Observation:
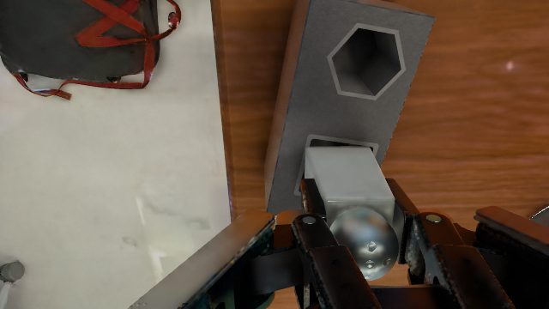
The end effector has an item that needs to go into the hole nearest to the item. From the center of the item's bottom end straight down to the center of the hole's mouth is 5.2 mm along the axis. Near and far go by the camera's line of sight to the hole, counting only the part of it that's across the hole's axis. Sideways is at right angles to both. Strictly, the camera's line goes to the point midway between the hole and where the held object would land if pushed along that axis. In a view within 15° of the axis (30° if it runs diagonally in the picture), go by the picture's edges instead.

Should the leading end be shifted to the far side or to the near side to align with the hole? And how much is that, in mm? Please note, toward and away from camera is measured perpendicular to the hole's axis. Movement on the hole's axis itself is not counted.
0.0 mm

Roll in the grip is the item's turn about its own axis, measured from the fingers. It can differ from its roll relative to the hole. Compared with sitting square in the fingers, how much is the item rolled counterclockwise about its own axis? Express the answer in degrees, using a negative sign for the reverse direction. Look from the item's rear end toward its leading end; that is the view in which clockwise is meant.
-1

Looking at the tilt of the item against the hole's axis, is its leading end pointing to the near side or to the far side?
far side

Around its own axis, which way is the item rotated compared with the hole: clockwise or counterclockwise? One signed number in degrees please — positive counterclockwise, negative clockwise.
10

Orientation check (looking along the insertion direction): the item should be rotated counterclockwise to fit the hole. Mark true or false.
False
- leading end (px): x=336, y=175
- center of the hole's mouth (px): x=335, y=170
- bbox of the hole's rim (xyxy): [298, 138, 374, 199]
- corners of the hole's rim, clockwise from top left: x=311, y=138, x=374, y=147, x=356, y=199, x=298, y=192
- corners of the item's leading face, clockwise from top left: x=305, y=145, x=370, y=145, x=365, y=203, x=304, y=203
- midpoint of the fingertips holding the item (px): x=346, y=197
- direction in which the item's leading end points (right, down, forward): [0.01, -0.33, 0.94]
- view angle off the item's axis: 24°
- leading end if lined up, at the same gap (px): x=336, y=175
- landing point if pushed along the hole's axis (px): x=334, y=170
